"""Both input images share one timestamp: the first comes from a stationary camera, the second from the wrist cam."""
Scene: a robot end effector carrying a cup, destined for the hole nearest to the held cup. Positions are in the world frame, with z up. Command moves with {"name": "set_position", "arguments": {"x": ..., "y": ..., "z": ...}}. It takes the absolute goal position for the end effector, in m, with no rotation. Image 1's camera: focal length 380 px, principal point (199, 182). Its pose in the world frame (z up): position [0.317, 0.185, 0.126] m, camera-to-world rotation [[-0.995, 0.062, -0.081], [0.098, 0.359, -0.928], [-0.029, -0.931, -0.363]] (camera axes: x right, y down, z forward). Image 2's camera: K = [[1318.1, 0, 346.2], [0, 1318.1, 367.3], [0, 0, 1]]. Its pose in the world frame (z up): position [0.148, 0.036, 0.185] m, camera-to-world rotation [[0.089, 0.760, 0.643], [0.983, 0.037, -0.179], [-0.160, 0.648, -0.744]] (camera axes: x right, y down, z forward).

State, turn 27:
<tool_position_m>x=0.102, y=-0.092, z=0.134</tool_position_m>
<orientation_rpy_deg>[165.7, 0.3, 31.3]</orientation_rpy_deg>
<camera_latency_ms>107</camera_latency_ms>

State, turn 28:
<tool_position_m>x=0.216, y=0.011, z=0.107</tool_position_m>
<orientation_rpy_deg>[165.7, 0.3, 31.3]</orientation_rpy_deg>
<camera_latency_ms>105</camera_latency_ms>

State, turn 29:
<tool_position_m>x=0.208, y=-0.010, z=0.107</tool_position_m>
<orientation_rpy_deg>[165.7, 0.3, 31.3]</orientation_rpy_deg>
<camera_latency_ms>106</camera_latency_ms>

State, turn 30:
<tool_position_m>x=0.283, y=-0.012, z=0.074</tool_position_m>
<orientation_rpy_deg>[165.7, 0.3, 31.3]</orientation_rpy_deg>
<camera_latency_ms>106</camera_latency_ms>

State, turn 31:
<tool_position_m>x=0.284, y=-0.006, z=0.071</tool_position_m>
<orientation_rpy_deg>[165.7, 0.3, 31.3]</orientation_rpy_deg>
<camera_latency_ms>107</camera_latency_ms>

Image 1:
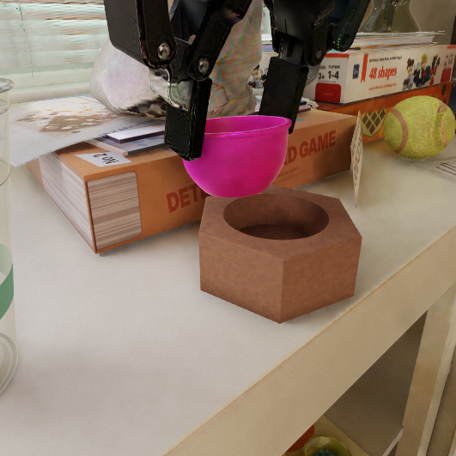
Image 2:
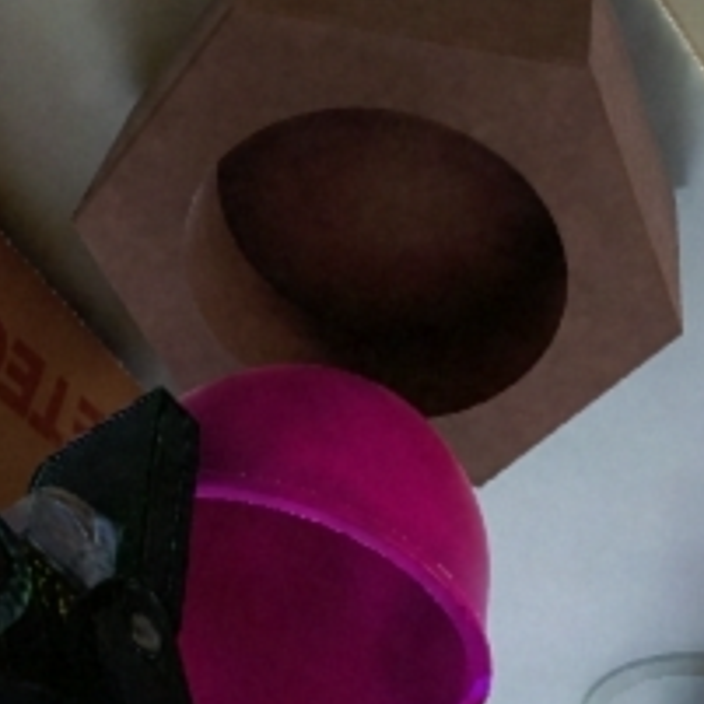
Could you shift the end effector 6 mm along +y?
{"name": "set_position", "arguments": {"x": 0.284, "y": 0.000, "z": 0.071}}
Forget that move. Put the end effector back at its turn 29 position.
{"name": "set_position", "arguments": {"x": 0.208, "y": -0.010, "z": 0.107}}
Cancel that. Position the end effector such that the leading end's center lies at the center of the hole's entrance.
{"name": "set_position", "arguments": {"x": 0.264, "y": 0.000, "z": 0.057}}
